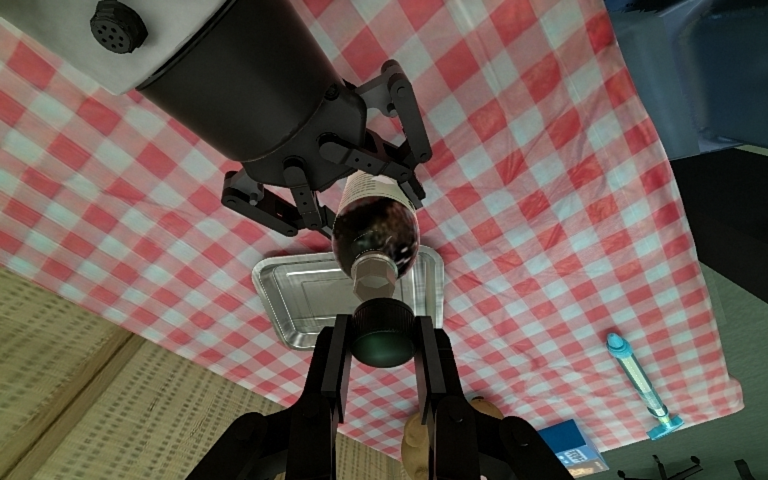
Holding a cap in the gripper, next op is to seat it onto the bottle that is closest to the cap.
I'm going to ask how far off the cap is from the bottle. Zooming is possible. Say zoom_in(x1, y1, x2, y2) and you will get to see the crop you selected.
zoom_in(300, 230, 440, 370)
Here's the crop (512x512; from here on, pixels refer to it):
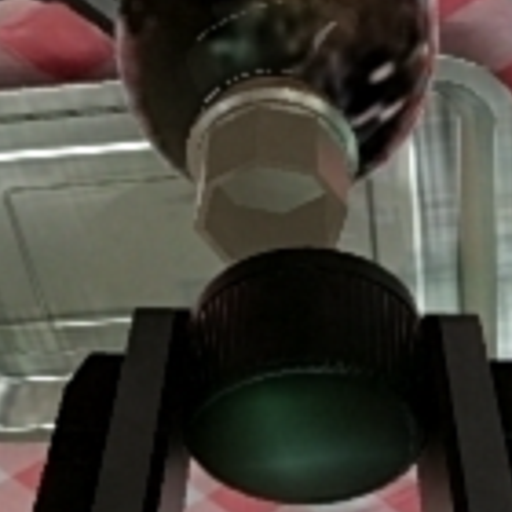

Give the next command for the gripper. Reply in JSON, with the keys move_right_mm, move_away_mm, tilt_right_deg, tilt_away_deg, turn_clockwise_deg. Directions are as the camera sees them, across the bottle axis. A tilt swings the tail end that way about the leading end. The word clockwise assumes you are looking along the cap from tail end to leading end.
{"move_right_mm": -5.3, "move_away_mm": 6.0, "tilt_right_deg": 1, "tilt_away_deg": -3, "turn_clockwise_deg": 0}

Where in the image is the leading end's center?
(306,323)

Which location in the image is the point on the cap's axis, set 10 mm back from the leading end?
(306,389)

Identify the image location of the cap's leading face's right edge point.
(419,325)

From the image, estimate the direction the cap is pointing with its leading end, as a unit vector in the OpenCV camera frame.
[0.01, -0.58, 0.81]

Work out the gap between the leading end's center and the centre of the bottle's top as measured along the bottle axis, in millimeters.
26

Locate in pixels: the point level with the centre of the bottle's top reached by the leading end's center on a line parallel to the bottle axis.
(305,190)

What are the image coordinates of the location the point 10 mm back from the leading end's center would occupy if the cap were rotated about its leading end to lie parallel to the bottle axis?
(307,386)
